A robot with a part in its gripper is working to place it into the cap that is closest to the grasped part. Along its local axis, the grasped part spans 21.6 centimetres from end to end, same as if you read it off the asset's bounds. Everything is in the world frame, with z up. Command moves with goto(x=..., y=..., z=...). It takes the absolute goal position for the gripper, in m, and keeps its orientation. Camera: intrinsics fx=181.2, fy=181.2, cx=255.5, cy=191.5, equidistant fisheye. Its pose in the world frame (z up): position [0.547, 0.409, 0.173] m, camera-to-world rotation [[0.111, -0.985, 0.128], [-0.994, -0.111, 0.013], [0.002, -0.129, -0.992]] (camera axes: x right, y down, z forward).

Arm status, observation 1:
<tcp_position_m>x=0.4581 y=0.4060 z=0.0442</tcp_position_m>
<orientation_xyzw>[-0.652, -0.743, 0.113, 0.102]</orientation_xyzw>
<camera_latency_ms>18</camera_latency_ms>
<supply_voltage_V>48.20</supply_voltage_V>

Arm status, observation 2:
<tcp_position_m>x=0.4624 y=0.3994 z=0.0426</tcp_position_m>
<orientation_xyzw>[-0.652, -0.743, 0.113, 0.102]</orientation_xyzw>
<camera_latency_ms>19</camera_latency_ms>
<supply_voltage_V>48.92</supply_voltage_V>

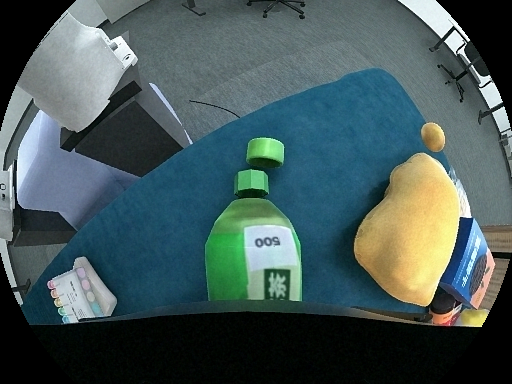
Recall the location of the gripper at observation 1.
x=0.4581 y=0.4060 z=0.0442

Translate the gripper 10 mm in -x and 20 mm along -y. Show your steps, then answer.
Now at x=0.4624 y=0.3994 z=0.0426
Move by x=-0.0100 y=-0.0200 z=0.0000
x: 0.4624 - 0.0100 = 0.4524
y: 0.3994 - 0.0200 = 0.3794
z: 0.0426 + 0.0000 = 0.0426
Final answer: goto(x=0.4524, y=0.3794, z=0.0426)
